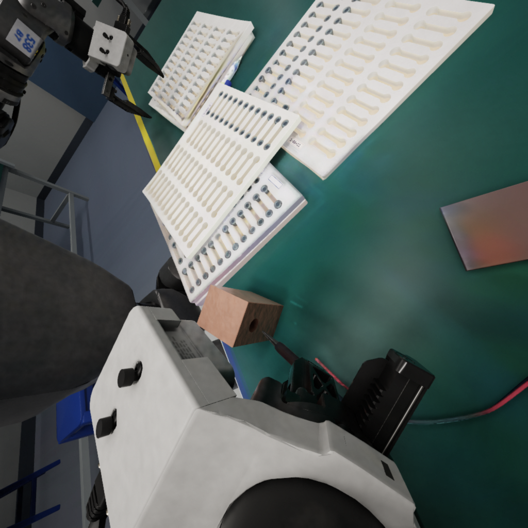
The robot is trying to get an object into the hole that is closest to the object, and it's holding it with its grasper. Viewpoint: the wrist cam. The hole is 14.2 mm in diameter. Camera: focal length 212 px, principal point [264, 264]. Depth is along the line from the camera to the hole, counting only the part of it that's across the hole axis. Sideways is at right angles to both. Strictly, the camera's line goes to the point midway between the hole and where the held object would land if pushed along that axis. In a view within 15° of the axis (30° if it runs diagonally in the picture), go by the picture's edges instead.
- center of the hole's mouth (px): [253, 325]
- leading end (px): [262, 331]
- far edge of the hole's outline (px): [256, 327]
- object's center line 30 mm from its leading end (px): [283, 350]
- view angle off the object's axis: 54°
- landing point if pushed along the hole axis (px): [254, 326]
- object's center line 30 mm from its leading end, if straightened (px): [289, 345]
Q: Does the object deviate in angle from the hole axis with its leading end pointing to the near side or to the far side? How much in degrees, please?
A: far side, 11°
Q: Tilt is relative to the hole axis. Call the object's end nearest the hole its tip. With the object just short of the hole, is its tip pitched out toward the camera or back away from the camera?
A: Back away from the camera
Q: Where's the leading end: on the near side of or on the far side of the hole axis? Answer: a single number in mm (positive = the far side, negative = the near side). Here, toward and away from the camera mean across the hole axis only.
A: 1.9
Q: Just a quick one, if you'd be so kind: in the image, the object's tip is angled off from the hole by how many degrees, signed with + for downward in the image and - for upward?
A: -11°
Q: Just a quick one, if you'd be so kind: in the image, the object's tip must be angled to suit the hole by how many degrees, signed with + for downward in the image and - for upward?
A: +11°
